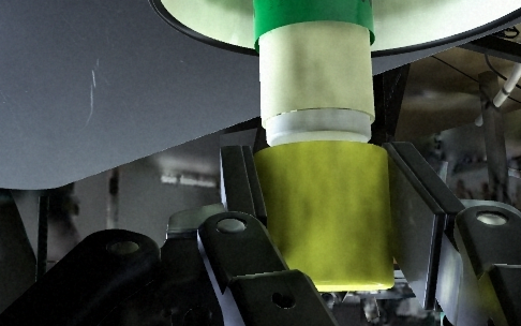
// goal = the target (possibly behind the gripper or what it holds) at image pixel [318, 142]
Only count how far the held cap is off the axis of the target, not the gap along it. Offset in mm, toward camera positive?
7.9 mm

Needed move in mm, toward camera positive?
-7.9 mm
